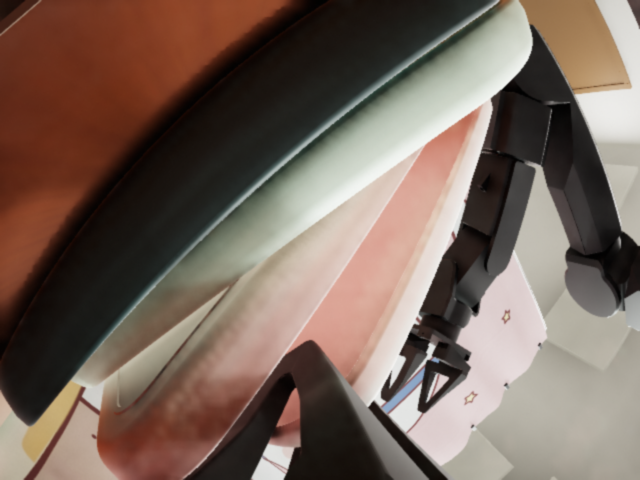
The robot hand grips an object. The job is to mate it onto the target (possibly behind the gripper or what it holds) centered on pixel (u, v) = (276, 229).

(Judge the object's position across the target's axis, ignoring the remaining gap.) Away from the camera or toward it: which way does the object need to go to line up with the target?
toward
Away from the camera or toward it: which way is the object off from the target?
away
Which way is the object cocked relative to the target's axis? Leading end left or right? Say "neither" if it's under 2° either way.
neither
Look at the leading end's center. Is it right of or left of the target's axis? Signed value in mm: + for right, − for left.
26.7
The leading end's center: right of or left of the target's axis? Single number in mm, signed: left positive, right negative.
-26.7
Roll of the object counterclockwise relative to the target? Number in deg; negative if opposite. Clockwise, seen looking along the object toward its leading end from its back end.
-3
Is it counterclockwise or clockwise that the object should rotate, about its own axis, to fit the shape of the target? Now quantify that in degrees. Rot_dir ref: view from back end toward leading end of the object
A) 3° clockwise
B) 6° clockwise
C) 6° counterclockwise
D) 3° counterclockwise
D
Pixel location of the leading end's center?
(330, 215)
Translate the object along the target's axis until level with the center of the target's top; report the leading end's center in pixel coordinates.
(309, 191)
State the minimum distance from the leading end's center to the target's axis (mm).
31.1
